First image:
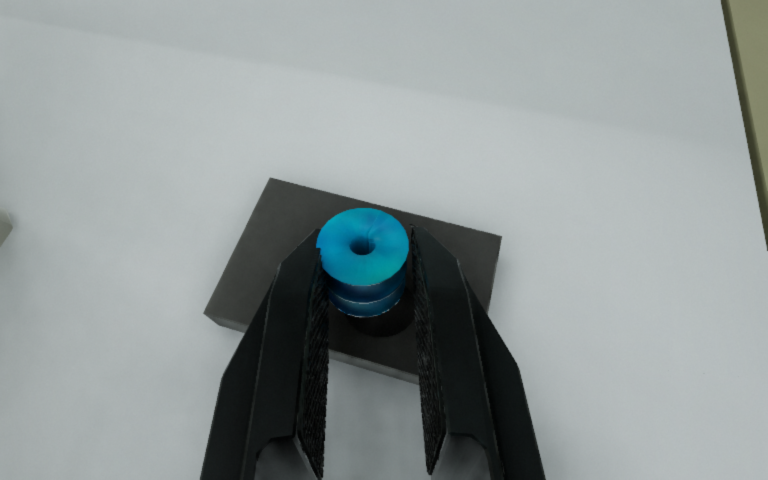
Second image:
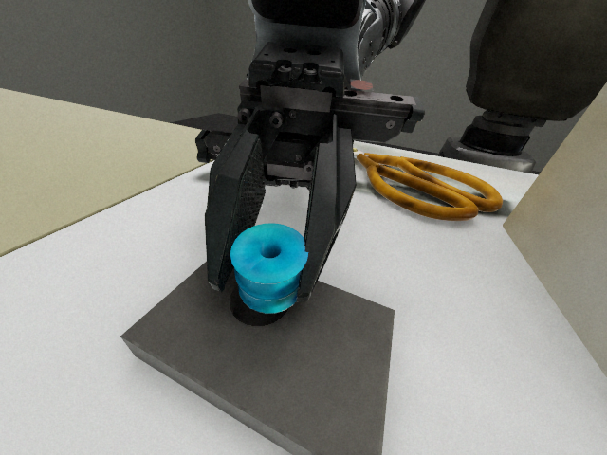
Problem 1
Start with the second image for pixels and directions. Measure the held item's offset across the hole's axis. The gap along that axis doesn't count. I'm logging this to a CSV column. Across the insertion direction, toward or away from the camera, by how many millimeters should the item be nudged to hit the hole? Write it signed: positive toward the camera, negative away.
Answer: -2
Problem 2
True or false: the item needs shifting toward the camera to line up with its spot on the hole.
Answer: False
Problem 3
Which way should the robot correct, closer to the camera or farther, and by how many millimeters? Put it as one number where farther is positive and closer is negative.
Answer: +2 mm
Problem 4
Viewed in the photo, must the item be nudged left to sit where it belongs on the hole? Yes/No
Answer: Yes
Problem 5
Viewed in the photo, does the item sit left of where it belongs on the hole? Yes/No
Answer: No
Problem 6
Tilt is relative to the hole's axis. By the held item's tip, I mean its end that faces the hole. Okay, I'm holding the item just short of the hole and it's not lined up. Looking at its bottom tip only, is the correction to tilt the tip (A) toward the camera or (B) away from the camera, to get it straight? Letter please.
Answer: A
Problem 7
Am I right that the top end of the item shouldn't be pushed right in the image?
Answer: No
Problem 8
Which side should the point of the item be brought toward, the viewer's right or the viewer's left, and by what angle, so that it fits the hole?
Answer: The viewer's left, 2°
